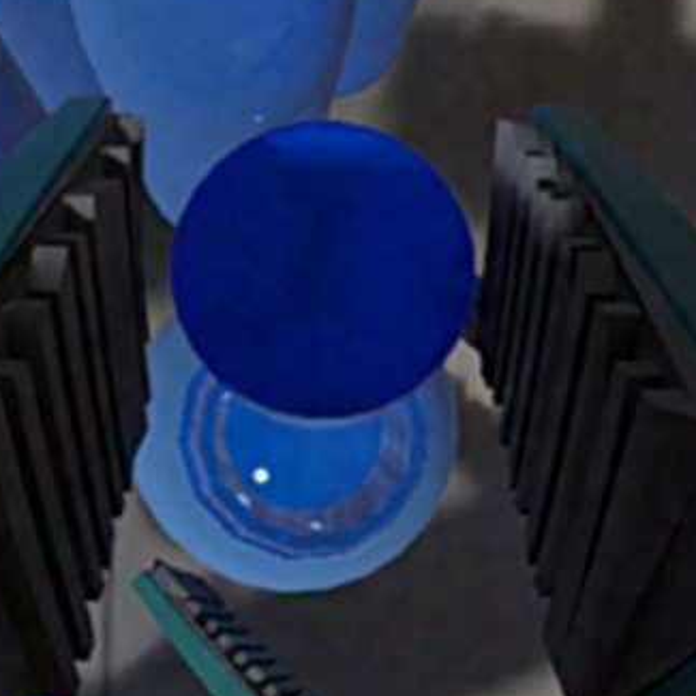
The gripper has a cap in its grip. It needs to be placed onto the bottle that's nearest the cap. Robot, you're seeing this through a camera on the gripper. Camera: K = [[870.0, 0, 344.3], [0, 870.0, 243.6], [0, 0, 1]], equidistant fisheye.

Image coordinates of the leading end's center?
(322, 288)

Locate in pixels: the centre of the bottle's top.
(314, 437)

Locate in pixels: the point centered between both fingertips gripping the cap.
(320, 229)

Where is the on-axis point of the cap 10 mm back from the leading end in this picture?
(323, 269)

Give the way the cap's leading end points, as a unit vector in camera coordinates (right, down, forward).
[-0.03, 0.23, 0.97]

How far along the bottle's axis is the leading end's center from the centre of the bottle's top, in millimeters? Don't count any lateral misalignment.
Hard to tell from nearly end-on: probably 0 to 5 mm. A side view would help.

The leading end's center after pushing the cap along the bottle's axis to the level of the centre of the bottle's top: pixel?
(321, 291)

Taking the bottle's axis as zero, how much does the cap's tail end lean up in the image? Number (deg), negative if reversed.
+3

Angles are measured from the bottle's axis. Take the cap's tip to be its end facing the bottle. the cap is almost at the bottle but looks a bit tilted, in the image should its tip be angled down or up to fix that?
its tip should be angled up.

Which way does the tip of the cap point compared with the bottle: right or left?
Right

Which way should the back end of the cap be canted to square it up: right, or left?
It should be canted right.

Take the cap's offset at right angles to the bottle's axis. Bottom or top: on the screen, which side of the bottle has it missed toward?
top

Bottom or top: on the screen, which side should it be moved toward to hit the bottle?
bottom
